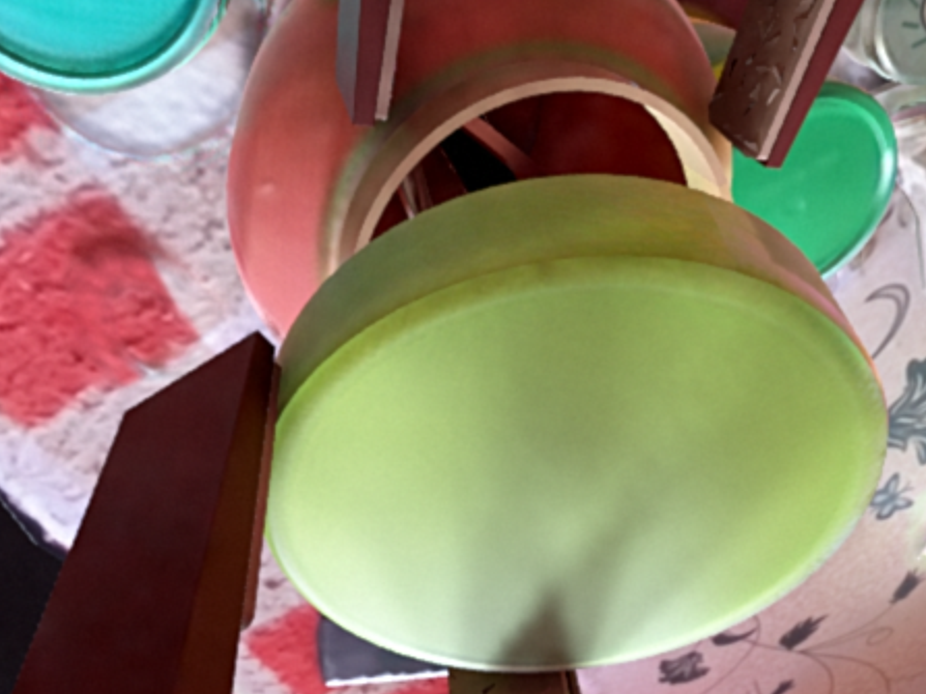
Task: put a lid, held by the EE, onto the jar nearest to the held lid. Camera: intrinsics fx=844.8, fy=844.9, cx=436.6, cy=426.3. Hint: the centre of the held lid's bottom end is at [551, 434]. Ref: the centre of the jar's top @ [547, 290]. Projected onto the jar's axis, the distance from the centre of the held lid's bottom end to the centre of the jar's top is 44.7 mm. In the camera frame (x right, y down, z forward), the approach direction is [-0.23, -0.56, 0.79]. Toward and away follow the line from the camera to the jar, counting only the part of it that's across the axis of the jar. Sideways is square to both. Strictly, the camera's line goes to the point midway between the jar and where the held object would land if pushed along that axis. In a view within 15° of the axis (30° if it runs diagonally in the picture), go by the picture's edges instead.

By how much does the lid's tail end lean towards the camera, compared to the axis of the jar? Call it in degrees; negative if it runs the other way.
-1.5
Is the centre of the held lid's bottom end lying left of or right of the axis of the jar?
left
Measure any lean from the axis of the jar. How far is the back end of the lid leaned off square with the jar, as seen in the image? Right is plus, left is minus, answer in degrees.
-14.5°
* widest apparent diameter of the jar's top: 415 px
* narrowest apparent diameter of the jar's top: 343 px
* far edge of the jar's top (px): [628, 415]
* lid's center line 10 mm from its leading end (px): [561, 484]
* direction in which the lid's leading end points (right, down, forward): [-0.03, -0.70, 0.71]
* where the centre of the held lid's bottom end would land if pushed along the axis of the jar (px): [472, 301]
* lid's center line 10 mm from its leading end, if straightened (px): [576, 475]
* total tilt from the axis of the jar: 14.5 degrees
